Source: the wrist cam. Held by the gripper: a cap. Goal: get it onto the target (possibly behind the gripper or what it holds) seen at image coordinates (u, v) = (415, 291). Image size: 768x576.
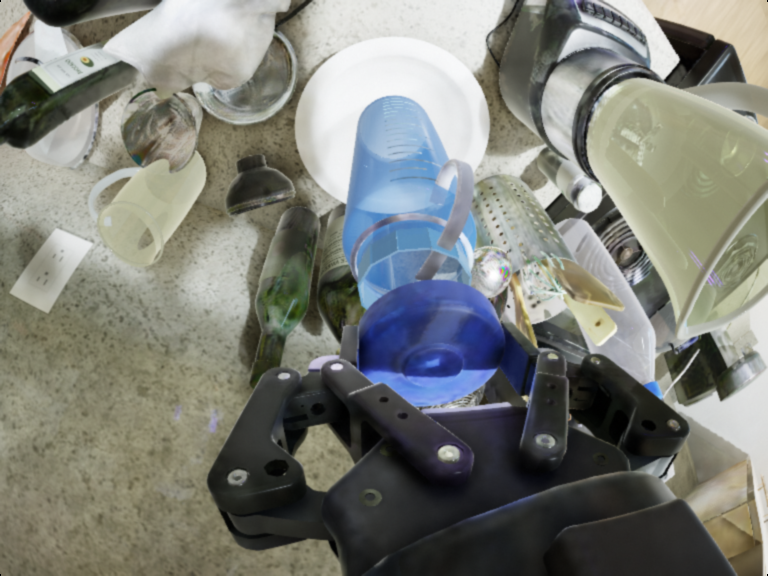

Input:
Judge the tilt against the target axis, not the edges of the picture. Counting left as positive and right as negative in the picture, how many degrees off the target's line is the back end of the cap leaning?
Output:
-2.6°
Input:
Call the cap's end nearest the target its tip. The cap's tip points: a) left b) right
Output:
a
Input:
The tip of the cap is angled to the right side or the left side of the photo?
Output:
It is angled to the left side.
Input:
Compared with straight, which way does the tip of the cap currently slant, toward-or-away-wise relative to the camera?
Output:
Away from the camera
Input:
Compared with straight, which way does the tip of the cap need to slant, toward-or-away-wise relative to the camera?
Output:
Toward the camera
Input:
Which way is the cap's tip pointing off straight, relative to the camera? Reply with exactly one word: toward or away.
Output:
away
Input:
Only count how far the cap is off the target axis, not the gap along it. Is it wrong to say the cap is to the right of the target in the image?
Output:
No
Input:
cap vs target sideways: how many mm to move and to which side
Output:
4.1 mm, left
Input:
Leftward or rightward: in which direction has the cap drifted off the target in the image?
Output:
Rightward
